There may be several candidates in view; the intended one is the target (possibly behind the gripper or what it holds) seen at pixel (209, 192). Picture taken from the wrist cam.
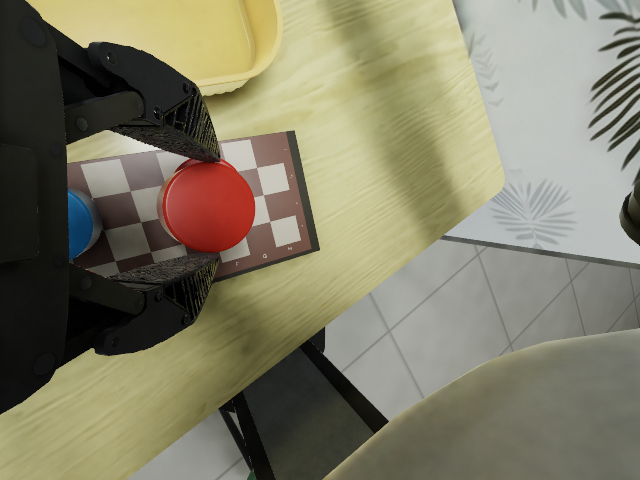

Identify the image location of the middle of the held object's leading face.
[199, 207]
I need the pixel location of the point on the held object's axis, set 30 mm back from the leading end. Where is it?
[210, 207]
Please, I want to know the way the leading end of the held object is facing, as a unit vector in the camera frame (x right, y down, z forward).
[-0.54, -0.10, 0.84]
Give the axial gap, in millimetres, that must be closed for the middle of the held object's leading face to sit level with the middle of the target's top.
Can't tell exactly when looking along the axis: about 7 to 34 mm. A look from the side would settle it.
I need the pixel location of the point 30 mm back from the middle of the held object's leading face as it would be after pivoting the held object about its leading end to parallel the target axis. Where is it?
[203, 208]
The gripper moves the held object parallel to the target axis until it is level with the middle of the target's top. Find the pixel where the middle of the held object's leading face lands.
[197, 206]
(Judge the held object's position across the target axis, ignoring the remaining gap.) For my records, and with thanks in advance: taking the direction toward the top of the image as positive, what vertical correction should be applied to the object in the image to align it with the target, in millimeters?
+10.8 mm
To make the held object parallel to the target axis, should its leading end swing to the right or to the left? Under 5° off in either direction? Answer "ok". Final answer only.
right
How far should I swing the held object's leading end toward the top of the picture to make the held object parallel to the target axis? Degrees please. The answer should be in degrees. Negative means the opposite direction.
+0.4
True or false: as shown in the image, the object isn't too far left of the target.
False
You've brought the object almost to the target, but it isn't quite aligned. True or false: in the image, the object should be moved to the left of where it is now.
False
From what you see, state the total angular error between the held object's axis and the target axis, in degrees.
7.7°
